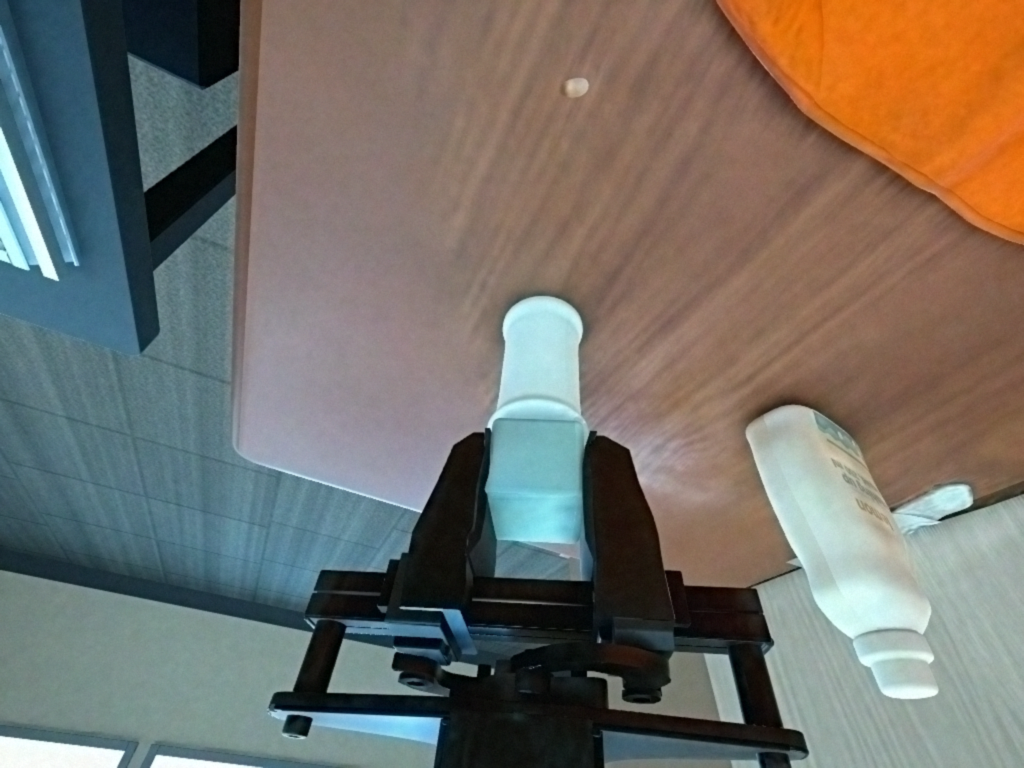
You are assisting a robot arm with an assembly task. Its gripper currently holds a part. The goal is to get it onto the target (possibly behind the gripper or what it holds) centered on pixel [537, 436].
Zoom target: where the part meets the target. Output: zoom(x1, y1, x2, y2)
zoom(430, 380, 640, 590)
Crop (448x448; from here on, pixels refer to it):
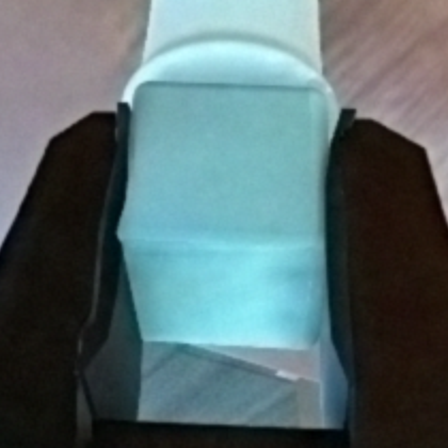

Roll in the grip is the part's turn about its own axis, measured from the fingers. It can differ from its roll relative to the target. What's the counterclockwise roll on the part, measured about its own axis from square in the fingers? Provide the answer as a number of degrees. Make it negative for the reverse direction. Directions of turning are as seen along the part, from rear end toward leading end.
-3

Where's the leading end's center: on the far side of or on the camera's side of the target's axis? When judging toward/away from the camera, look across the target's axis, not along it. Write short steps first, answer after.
Leading end at [229, 135], target at [228, 120]
Gap along the axis ≈ 1.2 mm
Pushed straight on, it lands at [229, 128]
Its miss has a component of 8.2 px away from the camera
Scale that way ≈ 4.37 px/mm
Offset = 8.2 / 4.37 = 1.9 mm
Final answer: Far side

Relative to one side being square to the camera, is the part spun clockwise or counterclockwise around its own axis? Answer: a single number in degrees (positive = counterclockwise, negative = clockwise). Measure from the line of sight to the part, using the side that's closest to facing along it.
+1

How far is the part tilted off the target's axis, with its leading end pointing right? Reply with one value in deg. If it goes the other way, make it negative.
0

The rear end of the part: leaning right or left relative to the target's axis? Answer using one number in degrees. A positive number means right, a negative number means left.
0
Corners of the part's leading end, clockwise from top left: [134, 73], [327, 81], [314, 191], [144, 183]
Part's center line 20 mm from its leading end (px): [223, 266]
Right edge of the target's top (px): [338, 126]
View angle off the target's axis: 53°
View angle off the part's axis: 53°
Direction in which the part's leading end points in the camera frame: [0.07, -0.72, 0.69]
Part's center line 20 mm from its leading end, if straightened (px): [223, 267]
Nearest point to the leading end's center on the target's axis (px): [228, 127]
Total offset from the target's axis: 1.9 mm
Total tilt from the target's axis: 1°
